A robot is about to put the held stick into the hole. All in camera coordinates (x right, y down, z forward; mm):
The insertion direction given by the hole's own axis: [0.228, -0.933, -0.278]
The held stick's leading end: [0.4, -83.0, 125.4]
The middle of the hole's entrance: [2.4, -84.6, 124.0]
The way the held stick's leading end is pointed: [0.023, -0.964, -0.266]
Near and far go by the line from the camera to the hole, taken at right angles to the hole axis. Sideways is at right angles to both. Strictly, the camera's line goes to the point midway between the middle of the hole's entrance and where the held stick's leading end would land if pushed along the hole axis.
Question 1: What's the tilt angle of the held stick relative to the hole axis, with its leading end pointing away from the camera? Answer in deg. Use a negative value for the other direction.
1.9
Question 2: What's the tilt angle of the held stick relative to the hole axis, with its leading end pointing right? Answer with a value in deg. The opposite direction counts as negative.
-11.8
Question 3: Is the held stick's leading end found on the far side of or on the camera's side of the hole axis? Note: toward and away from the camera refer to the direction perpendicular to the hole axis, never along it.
far side
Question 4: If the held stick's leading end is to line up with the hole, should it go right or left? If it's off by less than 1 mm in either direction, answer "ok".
right
